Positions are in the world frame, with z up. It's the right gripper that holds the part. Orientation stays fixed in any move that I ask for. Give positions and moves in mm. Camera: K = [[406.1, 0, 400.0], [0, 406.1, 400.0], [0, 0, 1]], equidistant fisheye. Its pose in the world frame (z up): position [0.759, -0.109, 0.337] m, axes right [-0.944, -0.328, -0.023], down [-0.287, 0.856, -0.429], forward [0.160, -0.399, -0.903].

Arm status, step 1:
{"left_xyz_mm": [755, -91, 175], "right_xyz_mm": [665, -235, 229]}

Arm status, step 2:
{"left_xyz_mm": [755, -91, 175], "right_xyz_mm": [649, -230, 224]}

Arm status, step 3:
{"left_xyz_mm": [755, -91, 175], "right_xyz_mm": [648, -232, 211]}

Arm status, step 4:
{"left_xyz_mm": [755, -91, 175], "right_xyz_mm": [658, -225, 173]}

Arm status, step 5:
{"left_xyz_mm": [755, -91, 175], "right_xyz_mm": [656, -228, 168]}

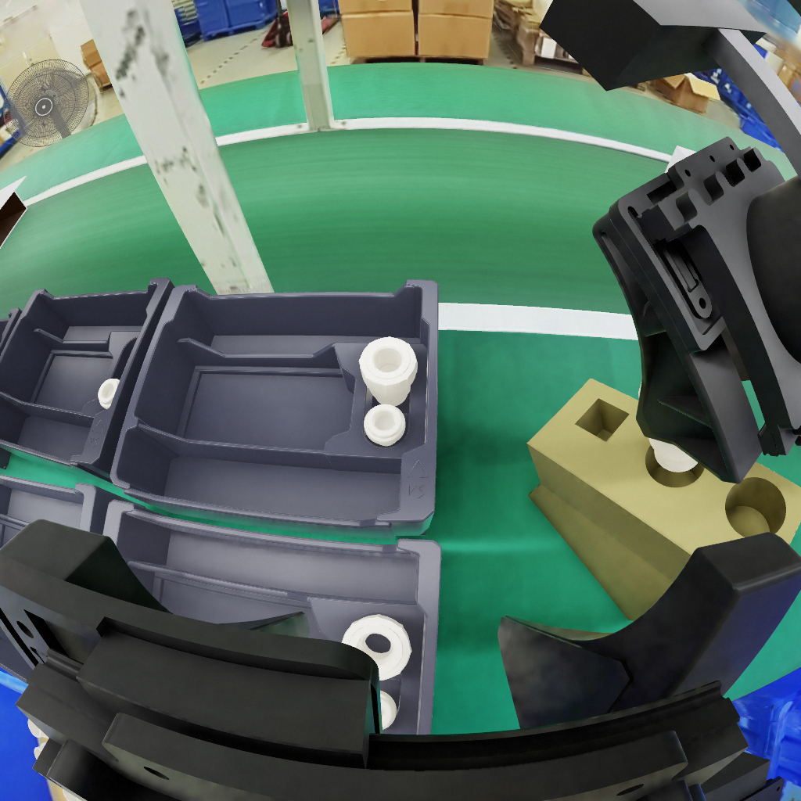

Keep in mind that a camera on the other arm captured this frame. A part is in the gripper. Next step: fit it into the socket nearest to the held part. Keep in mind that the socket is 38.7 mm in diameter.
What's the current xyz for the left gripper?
[755, -91, 175]
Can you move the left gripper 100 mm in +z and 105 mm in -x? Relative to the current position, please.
[-105, 0, 100]
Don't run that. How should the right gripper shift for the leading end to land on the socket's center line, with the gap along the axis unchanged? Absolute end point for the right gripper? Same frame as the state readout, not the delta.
[657, -225, 168]
